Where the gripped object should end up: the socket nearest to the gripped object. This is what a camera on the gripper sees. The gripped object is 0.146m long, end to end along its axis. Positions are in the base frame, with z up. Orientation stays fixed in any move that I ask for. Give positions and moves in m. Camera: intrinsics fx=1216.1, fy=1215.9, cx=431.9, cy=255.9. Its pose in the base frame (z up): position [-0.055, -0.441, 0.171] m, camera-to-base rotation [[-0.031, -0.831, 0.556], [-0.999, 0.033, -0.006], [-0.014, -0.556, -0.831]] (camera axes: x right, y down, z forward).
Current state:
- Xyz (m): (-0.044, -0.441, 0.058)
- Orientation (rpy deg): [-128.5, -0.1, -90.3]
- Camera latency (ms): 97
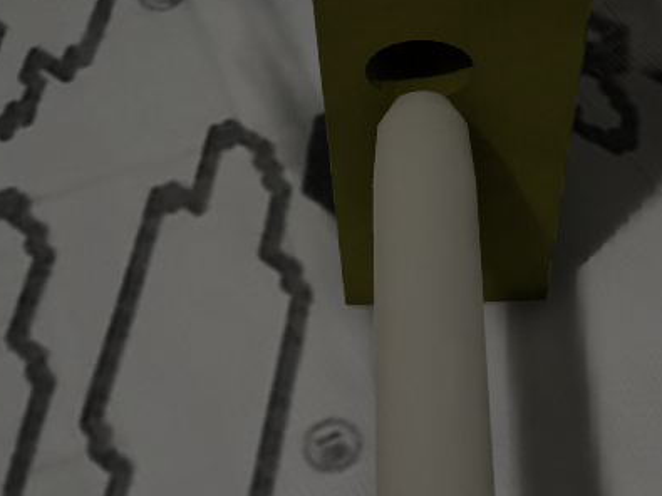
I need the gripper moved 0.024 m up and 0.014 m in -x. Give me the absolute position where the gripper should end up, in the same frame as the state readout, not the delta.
(-0.058, -0.441, 0.082)
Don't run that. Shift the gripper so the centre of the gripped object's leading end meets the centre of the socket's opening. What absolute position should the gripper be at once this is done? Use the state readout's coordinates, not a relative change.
(-0.041, -0.441, 0.061)
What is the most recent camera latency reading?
97 ms
